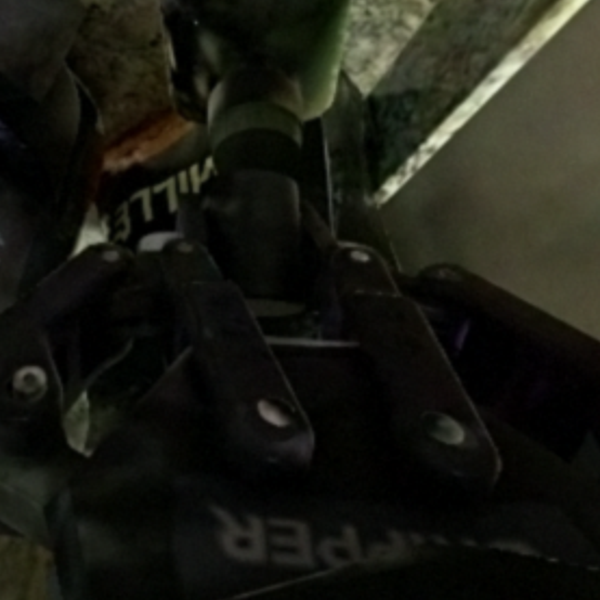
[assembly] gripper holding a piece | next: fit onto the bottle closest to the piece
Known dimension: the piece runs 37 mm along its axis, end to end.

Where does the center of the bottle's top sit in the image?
[256, 160]
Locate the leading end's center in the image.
[246, 189]
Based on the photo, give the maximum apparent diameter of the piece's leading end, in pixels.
98
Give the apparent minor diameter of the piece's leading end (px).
37
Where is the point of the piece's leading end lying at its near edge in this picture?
[245, 169]
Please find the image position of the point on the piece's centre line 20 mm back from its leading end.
[248, 250]
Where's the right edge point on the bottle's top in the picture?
[302, 158]
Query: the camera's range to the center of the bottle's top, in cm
16.0 cm
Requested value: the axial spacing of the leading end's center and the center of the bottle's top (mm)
6
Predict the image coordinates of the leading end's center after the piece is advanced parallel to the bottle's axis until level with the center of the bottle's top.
[246, 177]
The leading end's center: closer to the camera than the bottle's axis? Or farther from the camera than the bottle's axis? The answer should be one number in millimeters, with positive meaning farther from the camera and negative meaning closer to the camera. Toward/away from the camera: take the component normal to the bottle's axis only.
8
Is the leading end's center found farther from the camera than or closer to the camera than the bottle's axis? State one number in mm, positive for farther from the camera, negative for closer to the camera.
8
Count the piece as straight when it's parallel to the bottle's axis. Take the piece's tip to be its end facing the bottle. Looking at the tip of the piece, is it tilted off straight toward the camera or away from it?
Toward
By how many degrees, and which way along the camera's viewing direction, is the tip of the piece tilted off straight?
18° toward the camera
